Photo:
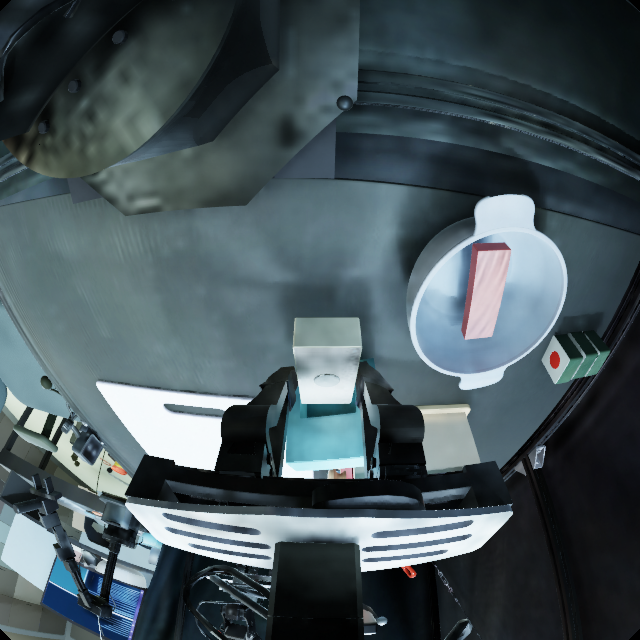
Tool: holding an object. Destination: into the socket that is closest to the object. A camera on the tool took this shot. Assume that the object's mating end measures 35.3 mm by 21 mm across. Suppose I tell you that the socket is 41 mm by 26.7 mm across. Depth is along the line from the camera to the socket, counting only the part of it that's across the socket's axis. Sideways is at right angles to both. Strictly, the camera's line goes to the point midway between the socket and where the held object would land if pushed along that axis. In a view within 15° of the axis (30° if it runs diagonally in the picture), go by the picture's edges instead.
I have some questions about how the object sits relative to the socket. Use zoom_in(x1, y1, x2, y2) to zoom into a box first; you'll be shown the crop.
zoom_in(250, 290, 400, 440)
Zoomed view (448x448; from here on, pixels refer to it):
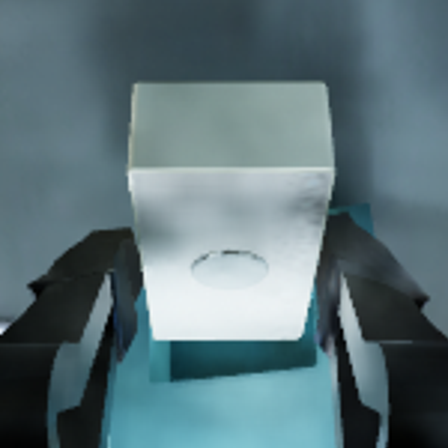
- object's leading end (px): [227, 302]
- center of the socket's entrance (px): [230, 326]
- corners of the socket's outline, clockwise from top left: [150, 288], [309, 269], [317, 366], [149, 384]
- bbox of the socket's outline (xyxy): [149, 269, 317, 384]
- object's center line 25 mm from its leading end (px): [228, 249]
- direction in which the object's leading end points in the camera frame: [0.00, 0.65, 0.76]
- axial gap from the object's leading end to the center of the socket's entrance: 6.7 mm
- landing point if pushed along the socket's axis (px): [232, 314]
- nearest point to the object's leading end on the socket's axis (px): [225, 314]
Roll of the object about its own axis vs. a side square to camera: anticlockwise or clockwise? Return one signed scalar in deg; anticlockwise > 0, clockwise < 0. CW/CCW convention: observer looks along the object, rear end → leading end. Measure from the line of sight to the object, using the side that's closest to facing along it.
2
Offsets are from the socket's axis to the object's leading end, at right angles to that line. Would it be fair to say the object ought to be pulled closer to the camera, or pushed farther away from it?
pulled
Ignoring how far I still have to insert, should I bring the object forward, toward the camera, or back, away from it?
I should bring it forward.
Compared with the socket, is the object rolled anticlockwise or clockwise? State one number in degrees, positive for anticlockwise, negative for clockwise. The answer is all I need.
-1
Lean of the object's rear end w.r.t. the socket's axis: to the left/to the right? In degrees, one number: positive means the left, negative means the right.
-11
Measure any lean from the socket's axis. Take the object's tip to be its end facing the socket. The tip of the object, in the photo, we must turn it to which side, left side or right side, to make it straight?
right
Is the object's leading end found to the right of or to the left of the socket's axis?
right
